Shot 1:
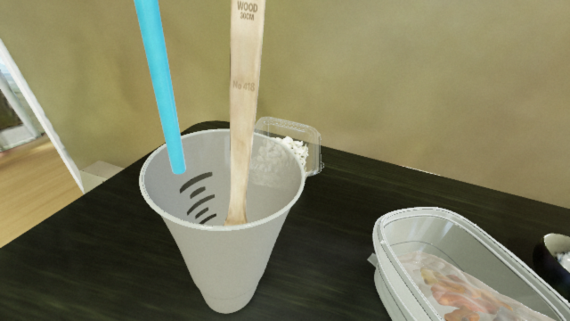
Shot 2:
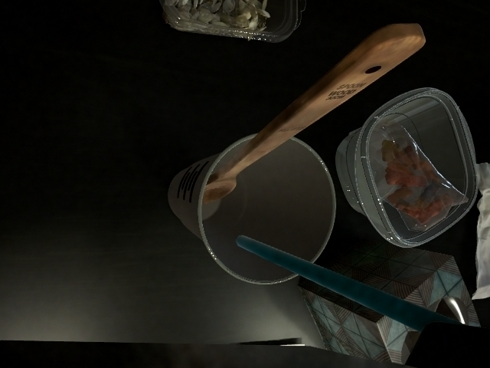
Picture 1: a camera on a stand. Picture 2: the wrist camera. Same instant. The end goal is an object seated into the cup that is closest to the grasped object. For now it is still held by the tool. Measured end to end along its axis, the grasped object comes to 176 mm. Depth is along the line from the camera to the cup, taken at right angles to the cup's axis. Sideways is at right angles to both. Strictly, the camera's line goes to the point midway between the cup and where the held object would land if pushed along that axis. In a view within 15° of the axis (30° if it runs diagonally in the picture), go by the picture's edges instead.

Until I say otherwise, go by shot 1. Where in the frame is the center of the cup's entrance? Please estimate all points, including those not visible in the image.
x=230, y=163
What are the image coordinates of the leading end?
x=179, y=171
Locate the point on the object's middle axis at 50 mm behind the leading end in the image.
x=161, y=80
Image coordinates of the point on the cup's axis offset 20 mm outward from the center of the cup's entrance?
x=230, y=137
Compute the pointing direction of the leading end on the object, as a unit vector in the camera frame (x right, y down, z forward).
[-0.17, 0.79, 0.58]
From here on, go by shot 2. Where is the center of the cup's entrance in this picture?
x=272, y=208
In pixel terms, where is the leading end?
x=240, y=240
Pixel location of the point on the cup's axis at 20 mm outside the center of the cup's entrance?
x=288, y=211
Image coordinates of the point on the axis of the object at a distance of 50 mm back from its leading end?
x=281, y=258
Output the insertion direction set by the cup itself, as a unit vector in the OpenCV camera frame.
[-0.40, -0.03, 0.91]
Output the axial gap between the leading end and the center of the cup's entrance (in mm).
1.8 mm
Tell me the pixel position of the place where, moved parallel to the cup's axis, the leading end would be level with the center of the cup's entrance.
x=239, y=240
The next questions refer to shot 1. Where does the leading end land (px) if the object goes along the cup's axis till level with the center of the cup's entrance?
x=179, y=173
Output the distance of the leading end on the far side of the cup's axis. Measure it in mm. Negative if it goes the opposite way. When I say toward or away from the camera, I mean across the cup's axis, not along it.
-4.8
